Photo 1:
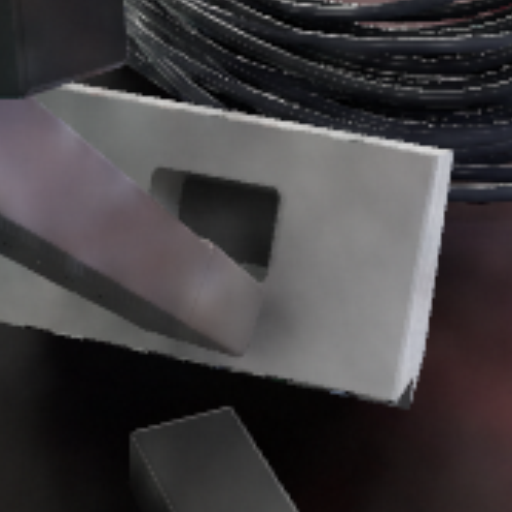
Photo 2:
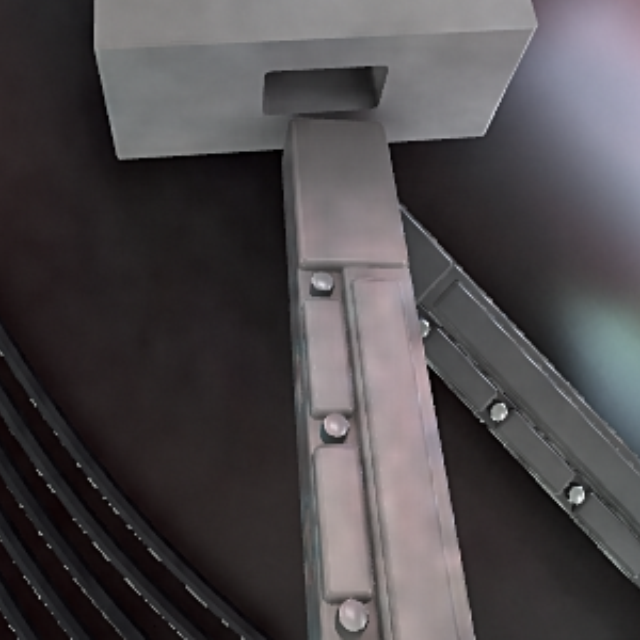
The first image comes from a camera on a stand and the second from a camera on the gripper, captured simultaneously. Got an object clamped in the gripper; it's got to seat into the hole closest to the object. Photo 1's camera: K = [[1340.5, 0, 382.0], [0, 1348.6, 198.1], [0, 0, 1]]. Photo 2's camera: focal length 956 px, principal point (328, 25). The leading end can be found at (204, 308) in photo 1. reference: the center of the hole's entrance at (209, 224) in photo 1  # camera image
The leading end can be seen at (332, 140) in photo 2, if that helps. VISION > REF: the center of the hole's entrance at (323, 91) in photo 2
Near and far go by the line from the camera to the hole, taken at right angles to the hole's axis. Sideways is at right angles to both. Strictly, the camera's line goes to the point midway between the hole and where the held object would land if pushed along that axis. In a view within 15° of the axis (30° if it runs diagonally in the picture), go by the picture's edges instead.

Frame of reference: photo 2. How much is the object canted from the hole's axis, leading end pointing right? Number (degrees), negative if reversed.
1
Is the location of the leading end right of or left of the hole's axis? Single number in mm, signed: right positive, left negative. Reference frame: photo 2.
0.4
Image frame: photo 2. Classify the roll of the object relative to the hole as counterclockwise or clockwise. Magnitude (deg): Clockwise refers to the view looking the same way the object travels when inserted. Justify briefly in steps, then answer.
Across its leading end, its midline runs from (284, 137) to (379, 142)
Matched to the hole, that would run from (284, 140) to (380, 139)
So it's rolled about 5° clockwise
So: Clockwise, 5 deg
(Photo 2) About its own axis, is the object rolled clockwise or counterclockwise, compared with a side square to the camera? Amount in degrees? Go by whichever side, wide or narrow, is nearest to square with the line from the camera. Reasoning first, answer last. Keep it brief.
Across its leading end, its midline runs from (284, 137) to (379, 142)
Square to the camera, that would run from (284, 145) to (380, 134)
So it's rolled about 13° clockwise
So: Clockwise, 13 deg
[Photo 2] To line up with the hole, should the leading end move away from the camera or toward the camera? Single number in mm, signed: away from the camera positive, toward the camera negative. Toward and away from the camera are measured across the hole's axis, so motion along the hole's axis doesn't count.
-13.1
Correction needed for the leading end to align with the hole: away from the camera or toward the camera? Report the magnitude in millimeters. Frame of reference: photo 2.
Toward, 13.1 mm
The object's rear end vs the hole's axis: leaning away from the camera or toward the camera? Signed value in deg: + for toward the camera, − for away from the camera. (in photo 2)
18
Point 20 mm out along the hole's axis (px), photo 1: (172, 235)
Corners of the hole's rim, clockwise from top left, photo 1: (153, 165), (281, 189), (265, 284), (138, 259)
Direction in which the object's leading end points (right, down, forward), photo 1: [0.14, 0.26, 0.96]
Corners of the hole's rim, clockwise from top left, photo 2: (264, 71), (389, 65), (377, 108), (261, 115)
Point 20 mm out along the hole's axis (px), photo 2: (337, 195)
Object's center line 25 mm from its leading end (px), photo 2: (344, 247)
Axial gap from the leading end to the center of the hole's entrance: 3.3 mm
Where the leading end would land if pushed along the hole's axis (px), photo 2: (330, 124)
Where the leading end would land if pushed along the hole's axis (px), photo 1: (210, 306)
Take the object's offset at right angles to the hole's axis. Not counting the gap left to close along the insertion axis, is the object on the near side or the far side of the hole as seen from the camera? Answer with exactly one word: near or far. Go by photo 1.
far
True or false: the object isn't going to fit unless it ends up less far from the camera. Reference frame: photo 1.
True
